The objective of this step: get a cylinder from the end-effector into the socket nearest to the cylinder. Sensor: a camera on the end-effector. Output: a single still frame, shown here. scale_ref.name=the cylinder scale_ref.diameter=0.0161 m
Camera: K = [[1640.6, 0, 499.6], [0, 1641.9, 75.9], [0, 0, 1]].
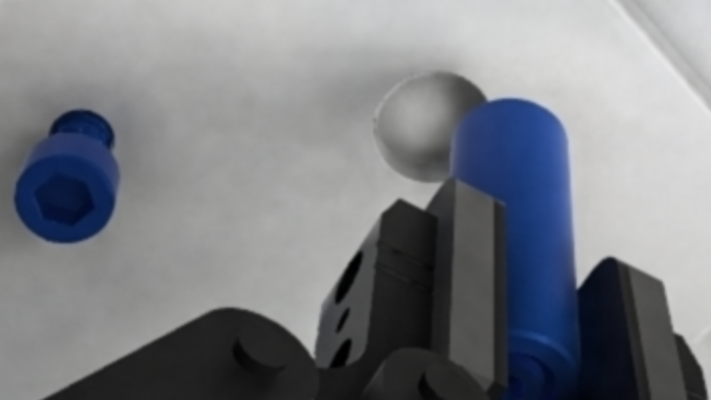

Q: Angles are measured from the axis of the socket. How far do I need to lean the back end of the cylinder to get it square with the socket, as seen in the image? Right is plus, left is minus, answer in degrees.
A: 9°
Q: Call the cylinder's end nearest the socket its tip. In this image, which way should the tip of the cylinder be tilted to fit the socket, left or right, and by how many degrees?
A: Left, 9 degrees
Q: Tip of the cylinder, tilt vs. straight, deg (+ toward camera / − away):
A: 8°
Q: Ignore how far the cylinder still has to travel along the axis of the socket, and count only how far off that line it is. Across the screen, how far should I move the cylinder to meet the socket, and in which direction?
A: 9.7 mm to the left
